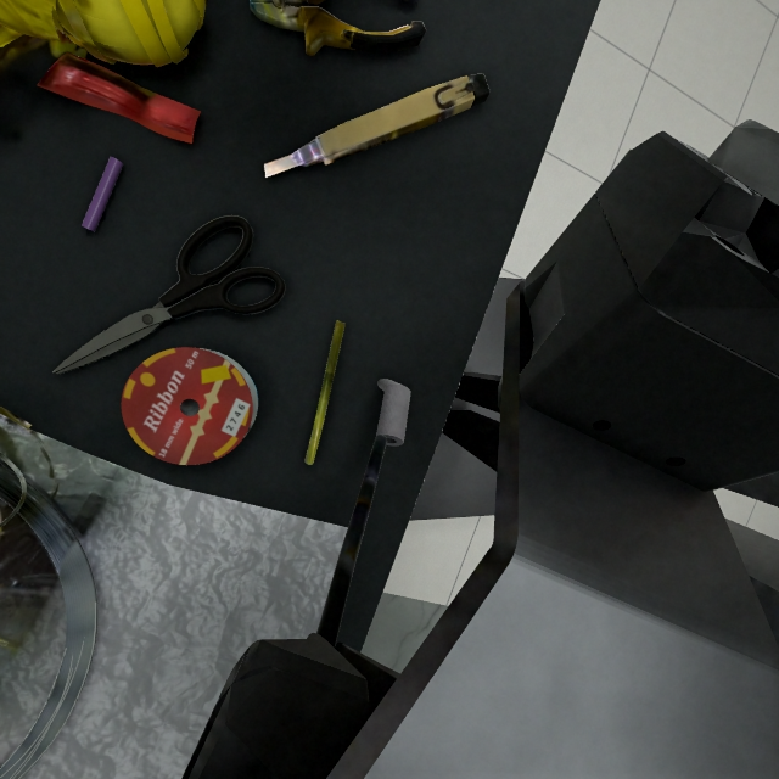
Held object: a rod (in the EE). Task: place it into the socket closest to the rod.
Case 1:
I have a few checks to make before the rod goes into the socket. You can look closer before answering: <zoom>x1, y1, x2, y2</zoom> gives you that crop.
<zoom>310, 350, 440, 480</zoom>
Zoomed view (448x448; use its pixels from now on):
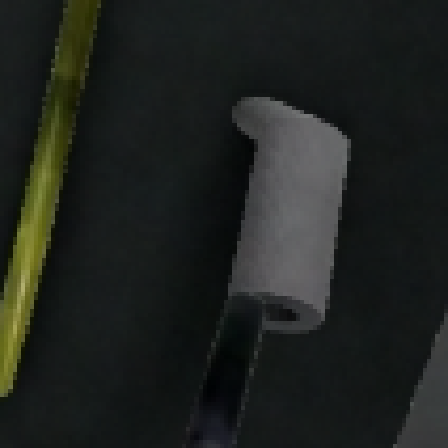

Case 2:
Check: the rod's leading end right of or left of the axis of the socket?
left

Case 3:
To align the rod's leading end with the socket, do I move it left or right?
right

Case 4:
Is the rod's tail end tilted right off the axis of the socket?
no

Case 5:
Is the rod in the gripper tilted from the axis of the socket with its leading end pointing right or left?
right

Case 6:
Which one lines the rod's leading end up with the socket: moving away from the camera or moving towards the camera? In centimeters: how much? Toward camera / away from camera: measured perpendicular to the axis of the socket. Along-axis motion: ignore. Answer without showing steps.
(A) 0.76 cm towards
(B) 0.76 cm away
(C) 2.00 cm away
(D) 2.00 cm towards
B

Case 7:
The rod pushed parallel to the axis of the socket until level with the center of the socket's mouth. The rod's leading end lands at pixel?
(250,292)

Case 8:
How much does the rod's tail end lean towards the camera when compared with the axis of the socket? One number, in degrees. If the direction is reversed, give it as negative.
23

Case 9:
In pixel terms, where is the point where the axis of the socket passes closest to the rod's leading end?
(273,322)

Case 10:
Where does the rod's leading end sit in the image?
(248,302)

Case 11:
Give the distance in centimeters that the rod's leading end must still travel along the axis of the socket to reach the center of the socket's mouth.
0.19 cm

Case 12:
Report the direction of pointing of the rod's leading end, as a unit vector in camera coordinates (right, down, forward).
[0.17, -0.56, 0.81]

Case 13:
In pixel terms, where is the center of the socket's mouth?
(275,313)
